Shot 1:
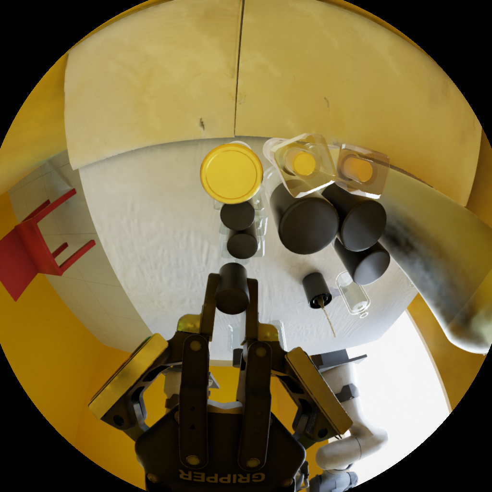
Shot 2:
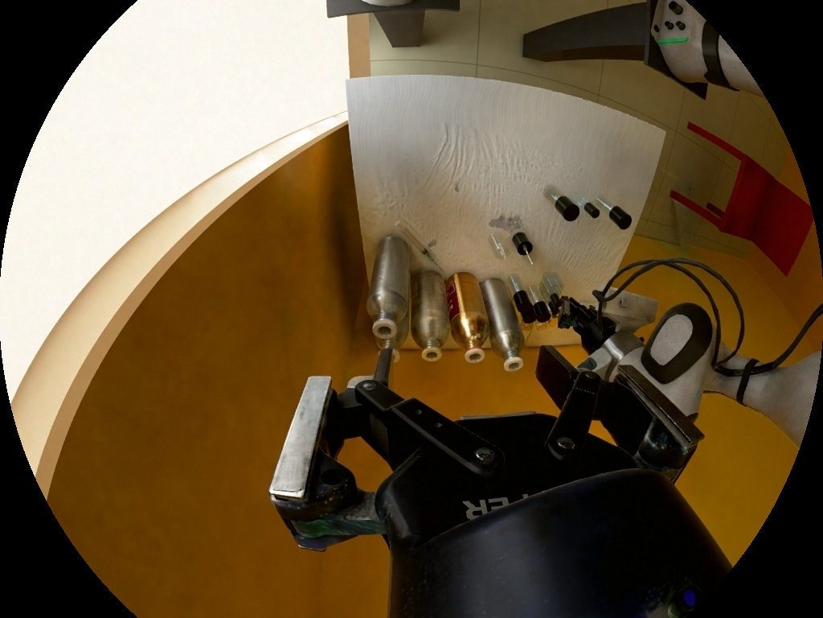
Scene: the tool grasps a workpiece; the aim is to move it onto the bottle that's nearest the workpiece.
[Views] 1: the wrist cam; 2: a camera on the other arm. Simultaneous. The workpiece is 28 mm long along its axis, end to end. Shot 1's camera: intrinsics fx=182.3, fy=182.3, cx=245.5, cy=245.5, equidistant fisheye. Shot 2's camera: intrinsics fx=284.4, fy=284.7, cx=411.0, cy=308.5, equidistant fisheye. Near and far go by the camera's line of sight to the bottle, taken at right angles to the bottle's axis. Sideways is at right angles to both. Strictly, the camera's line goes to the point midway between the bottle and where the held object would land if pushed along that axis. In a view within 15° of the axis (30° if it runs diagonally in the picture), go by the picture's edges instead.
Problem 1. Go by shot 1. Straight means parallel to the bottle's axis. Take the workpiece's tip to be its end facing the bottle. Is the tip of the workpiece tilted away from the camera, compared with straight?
Yes
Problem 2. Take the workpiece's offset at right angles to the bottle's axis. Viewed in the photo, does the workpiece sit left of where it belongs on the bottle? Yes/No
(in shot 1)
Yes
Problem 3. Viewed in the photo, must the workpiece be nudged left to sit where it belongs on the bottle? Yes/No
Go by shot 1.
No
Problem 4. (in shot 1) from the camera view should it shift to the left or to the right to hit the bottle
to the right
